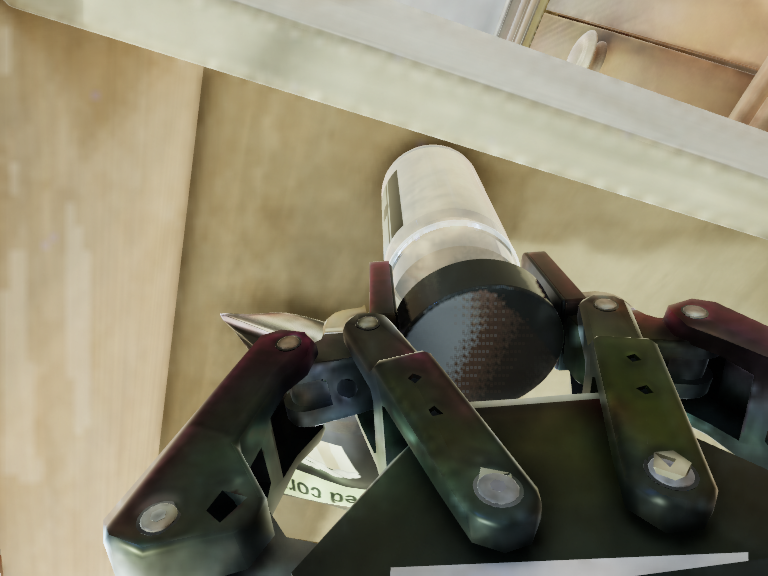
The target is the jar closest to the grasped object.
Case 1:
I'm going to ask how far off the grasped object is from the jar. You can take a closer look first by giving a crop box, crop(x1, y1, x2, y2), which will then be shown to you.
crop(310, 160, 590, 440)
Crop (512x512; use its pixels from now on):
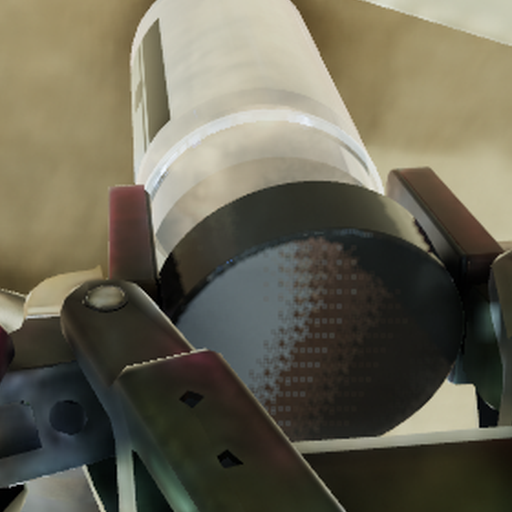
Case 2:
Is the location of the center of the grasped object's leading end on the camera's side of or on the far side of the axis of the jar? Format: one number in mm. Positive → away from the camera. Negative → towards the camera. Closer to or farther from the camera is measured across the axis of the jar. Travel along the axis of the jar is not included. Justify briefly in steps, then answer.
Leading end at [293, 302], jar at [271, 266]
Gap along the axis ≈ 7.7 mm
Pushed straight on, it lands at [286, 273]
Its miss has a component of 10.9 px away from the camera
Scale that way ≈ 5.11 px/mm
Offset = 10.9 / 5.11 = 2.1 mm
So: 2.1
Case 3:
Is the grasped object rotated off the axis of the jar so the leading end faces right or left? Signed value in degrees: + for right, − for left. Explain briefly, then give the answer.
Leading end at [293, 302]
10 mm back along its center line: [308, 345]
If it were straight, that would be at [303, 343]
The difference has a component of 4.4 px right
At about 6.97 px/mm, that's 4.4 / 6.97 = 0.6 mm
Its tail end leans asin(0.6 / 10) = 3° that way, so its leading end points left
So: -3
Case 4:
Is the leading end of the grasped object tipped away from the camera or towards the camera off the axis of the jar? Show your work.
Leading end at [293, 302]
10 mm back along its center line: [308, 345]
If it were straight, that would be at [303, 343]
The difference has a component of 4.0 px away from the camera
At about 5.35 px/mm, that's 4.0 / 5.35 = 0.7 mm
Its tail end leans asin(0.7 / 10) = 4° that way, so its leading end points towards the camera
So: towards
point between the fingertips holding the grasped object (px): [263, 222]
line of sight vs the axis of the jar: 35°
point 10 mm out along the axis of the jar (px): [279, 303]
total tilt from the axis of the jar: 6°
